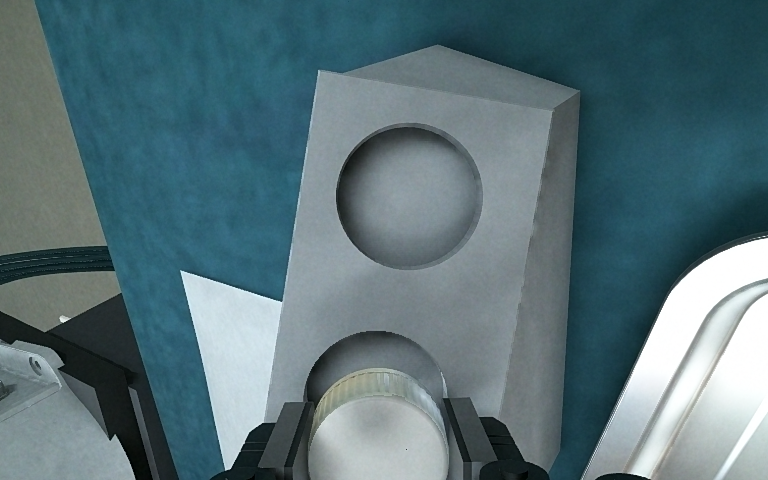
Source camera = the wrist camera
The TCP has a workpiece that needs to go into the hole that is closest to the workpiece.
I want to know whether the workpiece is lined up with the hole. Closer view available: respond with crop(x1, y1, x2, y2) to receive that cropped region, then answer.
crop(250, 240, 490, 480)
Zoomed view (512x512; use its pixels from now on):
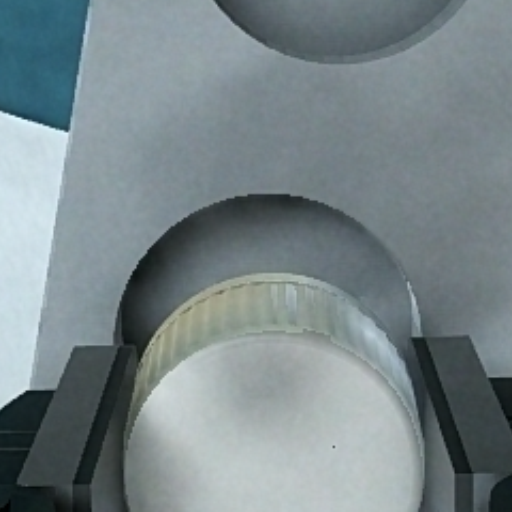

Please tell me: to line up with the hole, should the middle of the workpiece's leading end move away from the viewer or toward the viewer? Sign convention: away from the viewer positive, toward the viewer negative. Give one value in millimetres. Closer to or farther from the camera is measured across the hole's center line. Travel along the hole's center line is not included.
-3

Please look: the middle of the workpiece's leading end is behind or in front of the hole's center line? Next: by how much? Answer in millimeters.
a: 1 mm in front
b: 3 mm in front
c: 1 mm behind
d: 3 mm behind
d

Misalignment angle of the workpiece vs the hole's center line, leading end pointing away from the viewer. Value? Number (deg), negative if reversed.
-4

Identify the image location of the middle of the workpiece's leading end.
(272, 407)

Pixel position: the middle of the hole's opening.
(268, 346)

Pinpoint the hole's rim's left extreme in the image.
(113, 352)

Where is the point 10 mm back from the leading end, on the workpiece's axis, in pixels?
(273, 447)

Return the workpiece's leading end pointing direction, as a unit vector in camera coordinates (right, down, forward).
[-0.02, -0.13, 0.99]

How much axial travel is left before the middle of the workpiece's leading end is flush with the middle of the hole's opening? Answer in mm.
12 mm

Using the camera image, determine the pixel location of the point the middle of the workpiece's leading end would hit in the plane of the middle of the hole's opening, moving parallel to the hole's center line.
(271, 371)
